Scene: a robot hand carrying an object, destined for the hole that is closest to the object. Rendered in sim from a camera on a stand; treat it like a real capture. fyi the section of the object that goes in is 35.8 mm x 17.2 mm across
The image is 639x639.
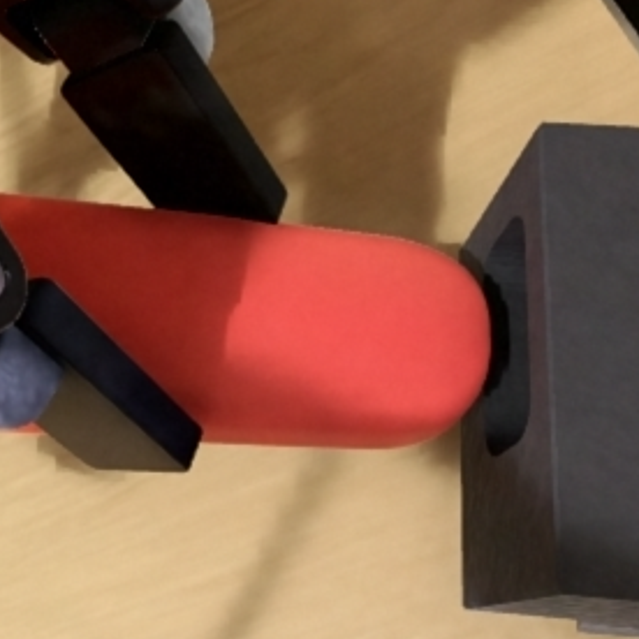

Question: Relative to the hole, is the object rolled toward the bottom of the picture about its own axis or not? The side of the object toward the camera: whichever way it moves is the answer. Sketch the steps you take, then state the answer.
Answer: Across its leading end, its midline runs from (477, 300) to (480, 403)
Matched to the hole, that would run from (478, 298) to (479, 405)
So it's rolled about 5° toward the top of the picture
Answer: no
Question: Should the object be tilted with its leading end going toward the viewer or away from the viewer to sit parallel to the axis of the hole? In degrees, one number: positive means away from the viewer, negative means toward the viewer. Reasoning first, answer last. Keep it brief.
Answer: If it were straight, the object would be seen about 73° from end-on
It's seen about 73° from end-on
Its back end leans 73 - 73 = 0°
Answer: 0
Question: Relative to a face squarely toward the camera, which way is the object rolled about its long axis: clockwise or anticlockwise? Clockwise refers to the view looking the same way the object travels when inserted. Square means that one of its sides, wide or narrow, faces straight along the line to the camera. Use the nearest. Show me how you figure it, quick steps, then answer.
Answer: Across its leading end, its midline runs from (477, 300) to (480, 403)
Square to the camera, that would run from (486, 292) to (471, 407)
So it's rolled about 28° anticlockwise
Answer: anticlockwise
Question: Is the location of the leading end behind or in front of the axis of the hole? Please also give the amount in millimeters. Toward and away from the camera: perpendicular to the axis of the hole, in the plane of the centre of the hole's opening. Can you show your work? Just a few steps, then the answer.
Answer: Leading end at (478, 350), hole at (504, 337)
Gap along the axis ≈ 2.3 mm
Pushed straight in, it lands at (492, 351)
Its miss has a component of 9.6 px away from the viewer
Scale that way ≈ 2.02 px/mm
Offset = 9.6 / 2.02 = 4.8 mm
Answer: behind, 4.8 mm
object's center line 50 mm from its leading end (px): (186, 326)
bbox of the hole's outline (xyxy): [482, 215, 530, 455]
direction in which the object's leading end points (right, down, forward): [0.99, 0.09, -0.06]
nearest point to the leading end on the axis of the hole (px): (489, 336)
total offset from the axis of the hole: 5.3 mm
